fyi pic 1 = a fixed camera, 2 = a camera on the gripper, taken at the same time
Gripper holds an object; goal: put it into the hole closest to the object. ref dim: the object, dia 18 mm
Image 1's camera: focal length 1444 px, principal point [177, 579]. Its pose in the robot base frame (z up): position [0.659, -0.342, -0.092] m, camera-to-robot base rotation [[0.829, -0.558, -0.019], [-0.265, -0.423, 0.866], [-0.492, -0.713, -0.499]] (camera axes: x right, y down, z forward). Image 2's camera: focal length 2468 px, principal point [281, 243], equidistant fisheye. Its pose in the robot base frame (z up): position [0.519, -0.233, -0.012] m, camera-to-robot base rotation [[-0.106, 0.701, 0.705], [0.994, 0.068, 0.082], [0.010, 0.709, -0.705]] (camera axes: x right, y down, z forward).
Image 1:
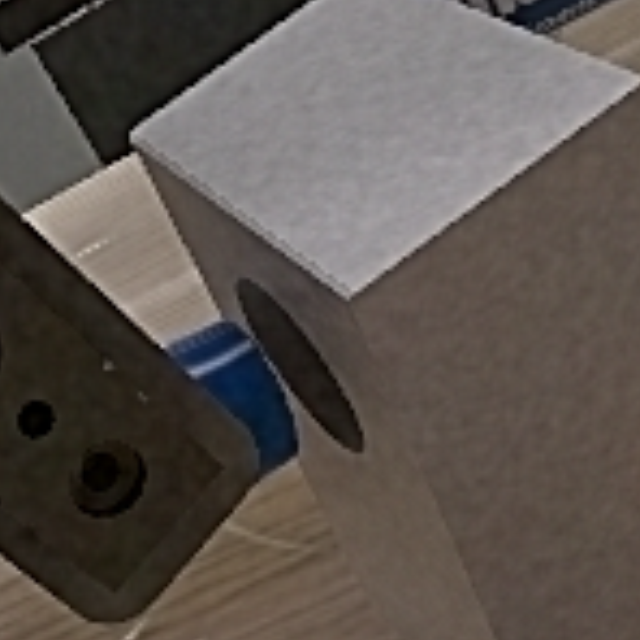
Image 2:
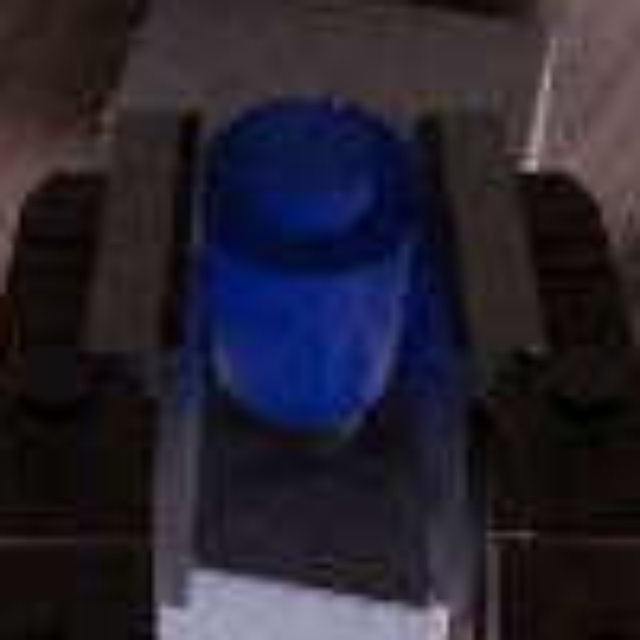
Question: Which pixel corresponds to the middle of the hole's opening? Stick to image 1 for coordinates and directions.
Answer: [299, 366]
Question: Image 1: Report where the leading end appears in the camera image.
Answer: [259, 388]
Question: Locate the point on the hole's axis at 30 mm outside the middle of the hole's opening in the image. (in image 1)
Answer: [42, 555]
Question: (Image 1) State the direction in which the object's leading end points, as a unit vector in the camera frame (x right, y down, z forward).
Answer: [0.86, -0.49, 0.14]
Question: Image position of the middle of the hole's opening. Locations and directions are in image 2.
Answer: [245, 394]
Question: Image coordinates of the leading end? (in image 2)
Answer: [305, 353]
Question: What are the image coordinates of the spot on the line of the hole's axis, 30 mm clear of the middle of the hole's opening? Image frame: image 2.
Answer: [248, 137]
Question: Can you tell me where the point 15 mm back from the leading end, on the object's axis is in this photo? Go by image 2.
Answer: [308, 249]
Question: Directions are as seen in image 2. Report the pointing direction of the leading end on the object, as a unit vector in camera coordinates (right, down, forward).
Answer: [-0.01, 0.59, 0.81]
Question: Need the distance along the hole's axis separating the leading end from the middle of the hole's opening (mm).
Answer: 3.2
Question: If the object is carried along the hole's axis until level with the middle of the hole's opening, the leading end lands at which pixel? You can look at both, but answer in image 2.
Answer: [304, 378]
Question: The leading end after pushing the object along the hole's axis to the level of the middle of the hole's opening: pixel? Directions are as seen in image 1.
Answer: [286, 368]
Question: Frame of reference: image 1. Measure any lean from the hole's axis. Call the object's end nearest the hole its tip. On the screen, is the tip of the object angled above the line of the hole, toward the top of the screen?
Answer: No
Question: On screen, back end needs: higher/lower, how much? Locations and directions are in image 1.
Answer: Lower, 7°
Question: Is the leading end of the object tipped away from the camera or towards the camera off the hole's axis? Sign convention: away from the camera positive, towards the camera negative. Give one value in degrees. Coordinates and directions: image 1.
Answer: 4
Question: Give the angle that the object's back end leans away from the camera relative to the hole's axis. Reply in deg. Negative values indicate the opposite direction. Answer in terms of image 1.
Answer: -4
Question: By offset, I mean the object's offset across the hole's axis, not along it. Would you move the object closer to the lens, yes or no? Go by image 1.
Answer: Yes
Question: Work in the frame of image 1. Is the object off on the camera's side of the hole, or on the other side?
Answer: the other side
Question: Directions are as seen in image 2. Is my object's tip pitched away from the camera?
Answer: Yes.
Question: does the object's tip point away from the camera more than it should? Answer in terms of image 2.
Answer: yes
